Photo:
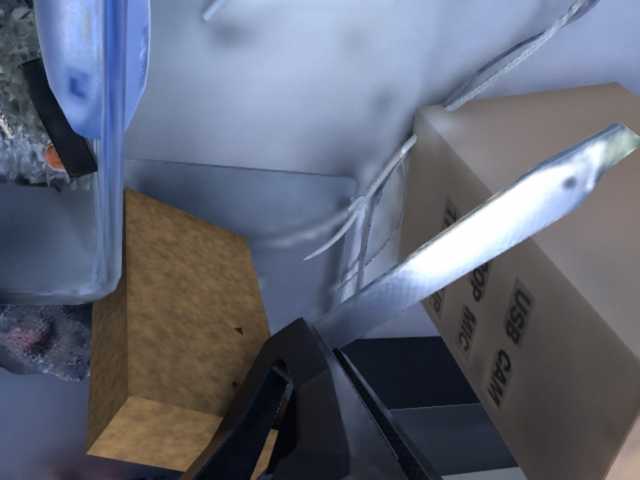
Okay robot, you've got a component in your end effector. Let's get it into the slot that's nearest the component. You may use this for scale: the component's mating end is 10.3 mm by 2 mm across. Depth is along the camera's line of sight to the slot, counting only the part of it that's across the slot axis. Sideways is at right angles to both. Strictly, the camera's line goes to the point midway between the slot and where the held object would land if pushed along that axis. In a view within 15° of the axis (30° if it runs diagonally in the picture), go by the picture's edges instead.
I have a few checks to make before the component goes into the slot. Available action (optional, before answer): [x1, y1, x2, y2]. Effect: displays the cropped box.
[190, 270, 360, 440]
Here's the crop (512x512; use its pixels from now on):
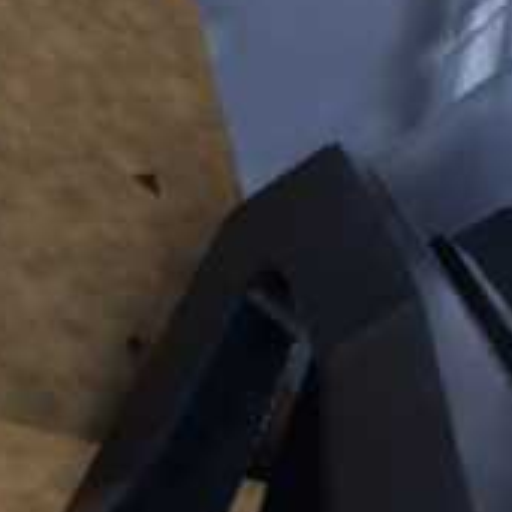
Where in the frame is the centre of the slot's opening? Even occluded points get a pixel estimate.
(186, 368)
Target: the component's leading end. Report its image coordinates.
(192, 339)
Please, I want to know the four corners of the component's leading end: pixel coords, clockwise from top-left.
(159, 304), (226, 358), (225, 374), (157, 319)
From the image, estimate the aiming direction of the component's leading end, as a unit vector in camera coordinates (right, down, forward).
[-0.78, 0.54, 0.32]
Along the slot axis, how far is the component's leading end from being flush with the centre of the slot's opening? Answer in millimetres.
1.1 mm
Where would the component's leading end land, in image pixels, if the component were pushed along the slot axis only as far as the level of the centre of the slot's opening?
(186, 346)
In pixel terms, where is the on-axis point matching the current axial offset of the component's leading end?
(192, 361)
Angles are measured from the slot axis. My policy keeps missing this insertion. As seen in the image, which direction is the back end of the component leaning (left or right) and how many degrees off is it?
Right, 15 degrees
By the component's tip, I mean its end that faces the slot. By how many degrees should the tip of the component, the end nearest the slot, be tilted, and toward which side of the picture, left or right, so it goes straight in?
15° to the right
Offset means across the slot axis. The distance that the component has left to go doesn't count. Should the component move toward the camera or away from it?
toward
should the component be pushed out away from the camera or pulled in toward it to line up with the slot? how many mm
pulled in toward the camera, 2.5 mm
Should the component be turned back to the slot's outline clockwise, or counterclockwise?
counterclockwise
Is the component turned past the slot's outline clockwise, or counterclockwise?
clockwise
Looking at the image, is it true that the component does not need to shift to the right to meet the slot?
No
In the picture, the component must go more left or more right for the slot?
More right
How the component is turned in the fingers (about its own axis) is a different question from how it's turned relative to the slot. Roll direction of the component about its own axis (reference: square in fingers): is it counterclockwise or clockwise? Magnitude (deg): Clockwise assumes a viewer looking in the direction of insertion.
0°
